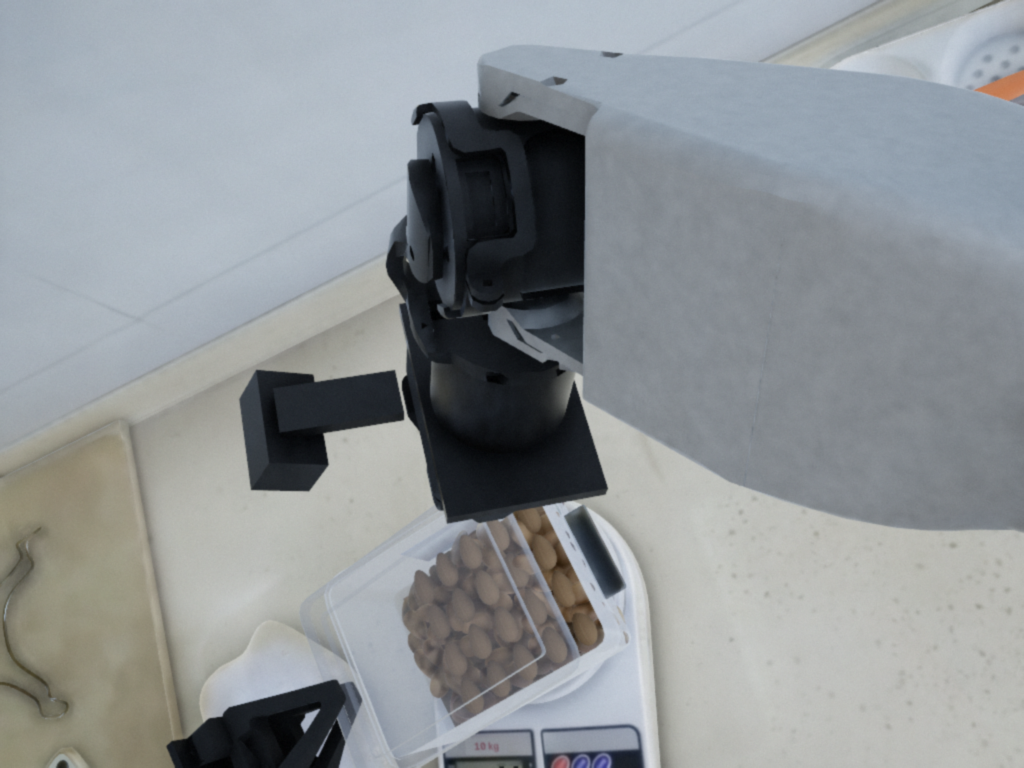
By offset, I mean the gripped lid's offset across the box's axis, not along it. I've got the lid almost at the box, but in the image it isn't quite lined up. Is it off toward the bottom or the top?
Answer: bottom
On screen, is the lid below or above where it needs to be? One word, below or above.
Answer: below
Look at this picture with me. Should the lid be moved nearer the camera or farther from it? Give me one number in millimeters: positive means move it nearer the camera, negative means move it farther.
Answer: +5.7 mm
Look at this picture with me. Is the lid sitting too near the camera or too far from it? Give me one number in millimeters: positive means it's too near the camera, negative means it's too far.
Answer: -5.7 mm
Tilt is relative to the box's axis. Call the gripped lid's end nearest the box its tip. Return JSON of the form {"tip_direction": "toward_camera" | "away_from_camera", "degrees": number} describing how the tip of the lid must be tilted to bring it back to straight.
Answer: {"tip_direction": "away_from_camera", "degrees": 8}
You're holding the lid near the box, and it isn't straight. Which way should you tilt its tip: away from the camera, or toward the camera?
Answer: away
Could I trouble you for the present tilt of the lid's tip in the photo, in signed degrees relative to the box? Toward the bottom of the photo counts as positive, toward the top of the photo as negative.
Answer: -4°
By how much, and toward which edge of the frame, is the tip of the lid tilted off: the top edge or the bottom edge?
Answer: 4° toward the top edge
